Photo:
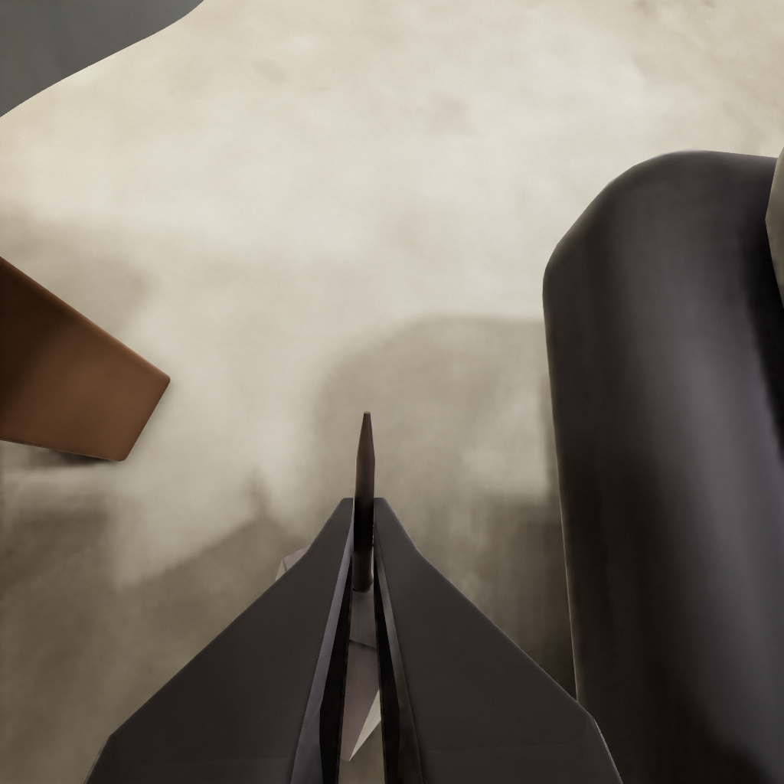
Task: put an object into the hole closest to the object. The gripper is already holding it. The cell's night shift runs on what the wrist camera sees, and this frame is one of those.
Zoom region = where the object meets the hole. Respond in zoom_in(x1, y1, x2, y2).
zoom_in(320, 490, 460, 630)
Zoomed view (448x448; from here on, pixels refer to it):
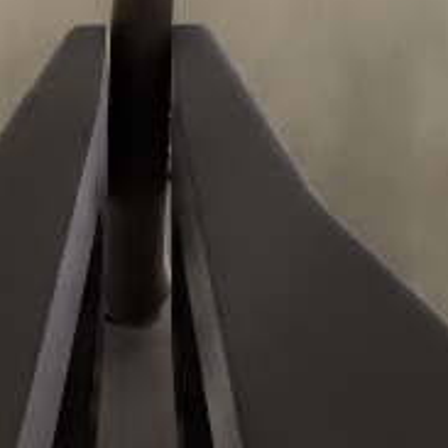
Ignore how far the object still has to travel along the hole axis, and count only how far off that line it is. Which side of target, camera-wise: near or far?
Near.
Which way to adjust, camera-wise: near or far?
Far.
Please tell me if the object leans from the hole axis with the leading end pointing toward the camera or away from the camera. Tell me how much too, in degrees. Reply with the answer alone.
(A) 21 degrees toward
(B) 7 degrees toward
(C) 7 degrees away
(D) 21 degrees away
C
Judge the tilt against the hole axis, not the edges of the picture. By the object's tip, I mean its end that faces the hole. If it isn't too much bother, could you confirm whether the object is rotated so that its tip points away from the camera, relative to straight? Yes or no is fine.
Yes
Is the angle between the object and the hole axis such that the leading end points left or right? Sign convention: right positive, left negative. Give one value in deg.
+14
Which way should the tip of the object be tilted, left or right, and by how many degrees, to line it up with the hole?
Left, 14 degrees
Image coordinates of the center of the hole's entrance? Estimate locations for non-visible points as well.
[124, 296]
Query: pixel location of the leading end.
[133, 298]
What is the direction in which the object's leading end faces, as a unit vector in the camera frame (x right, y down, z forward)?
[-0.05, 0.94, 0.33]
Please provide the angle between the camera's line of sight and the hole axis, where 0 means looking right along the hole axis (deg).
51 degrees
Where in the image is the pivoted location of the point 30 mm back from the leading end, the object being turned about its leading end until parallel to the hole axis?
[236, 18]
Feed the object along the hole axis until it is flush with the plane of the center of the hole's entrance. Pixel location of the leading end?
[122, 327]
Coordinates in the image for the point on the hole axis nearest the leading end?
[135, 268]
